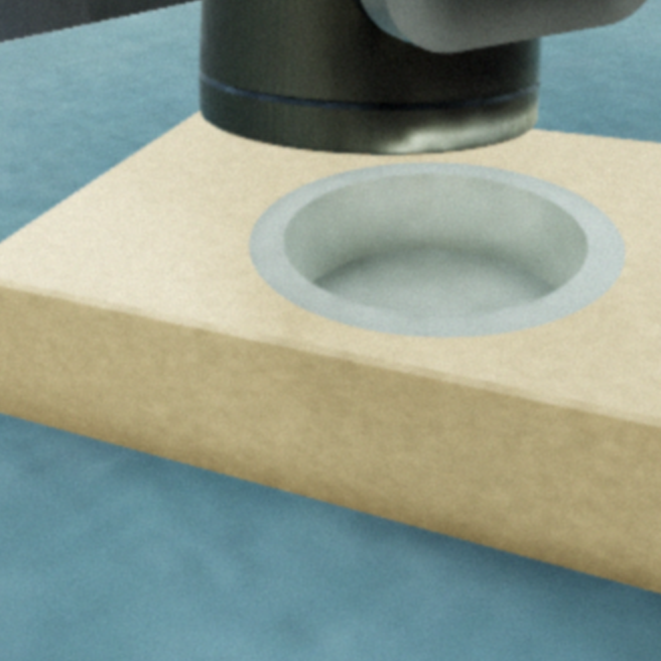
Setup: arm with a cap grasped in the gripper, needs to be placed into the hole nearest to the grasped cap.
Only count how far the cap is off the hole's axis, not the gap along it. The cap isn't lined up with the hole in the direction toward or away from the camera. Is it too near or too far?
Too near
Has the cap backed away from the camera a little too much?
No
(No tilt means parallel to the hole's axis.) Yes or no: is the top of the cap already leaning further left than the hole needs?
no
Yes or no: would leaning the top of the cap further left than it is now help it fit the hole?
yes
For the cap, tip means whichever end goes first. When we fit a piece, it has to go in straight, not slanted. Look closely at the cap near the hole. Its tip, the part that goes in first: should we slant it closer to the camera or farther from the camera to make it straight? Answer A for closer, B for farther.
B
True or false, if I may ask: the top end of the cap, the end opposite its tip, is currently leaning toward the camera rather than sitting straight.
False
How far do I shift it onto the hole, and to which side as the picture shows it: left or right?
6.8 mm to the right
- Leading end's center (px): (366, 112)
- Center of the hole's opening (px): (432, 234)
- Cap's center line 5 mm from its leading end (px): (368, 59)
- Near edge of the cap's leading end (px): (360, 156)
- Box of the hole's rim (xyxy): [283, 174, 587, 314]
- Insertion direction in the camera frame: [0.04, 0.92, 0.39]
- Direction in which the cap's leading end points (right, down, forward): [-0.02, 0.96, 0.27]
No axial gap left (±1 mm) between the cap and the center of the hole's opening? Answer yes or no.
No
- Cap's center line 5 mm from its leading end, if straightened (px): (365, 60)
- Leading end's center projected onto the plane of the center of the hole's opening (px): (370, 314)
